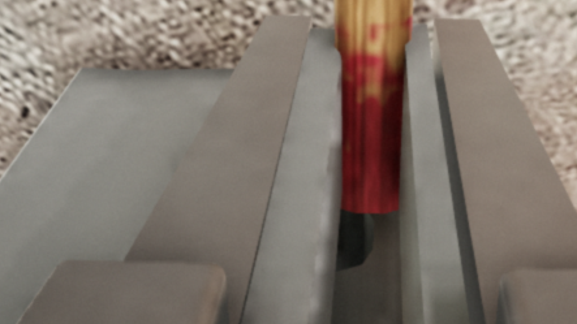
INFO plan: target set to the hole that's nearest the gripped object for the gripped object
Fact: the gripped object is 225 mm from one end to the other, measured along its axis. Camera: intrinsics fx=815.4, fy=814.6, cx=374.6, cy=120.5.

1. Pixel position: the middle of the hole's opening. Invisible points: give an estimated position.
(317, 233)
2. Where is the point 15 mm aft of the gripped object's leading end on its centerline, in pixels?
(372, 61)
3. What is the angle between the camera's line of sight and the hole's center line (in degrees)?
50.8 degrees
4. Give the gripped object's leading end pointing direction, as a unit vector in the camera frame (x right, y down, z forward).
[-0.02, 0.84, 0.54]
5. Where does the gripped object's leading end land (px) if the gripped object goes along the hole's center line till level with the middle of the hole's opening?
(369, 245)
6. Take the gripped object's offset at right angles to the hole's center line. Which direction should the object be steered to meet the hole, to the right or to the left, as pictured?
It should be steered to the left.
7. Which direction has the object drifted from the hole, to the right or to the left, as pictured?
It has drifted to the right.
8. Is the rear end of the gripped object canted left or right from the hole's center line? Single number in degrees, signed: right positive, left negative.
0.7
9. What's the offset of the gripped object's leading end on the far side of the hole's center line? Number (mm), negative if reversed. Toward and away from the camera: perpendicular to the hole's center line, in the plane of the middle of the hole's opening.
-2.1
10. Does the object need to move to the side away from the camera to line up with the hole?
Yes
